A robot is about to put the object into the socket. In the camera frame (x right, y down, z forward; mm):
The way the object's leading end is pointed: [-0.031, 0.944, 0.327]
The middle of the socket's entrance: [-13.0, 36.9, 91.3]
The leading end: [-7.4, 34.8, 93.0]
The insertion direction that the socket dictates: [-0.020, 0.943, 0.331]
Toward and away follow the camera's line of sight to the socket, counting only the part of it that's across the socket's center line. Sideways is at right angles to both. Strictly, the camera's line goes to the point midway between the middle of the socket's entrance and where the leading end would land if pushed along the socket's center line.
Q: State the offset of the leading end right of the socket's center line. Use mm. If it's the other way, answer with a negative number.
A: 5.8
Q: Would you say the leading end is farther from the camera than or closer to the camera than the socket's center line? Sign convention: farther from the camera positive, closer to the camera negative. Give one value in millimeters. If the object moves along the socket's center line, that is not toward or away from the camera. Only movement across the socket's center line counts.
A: 1.7
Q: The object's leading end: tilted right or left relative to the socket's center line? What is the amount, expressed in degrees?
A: 1° left
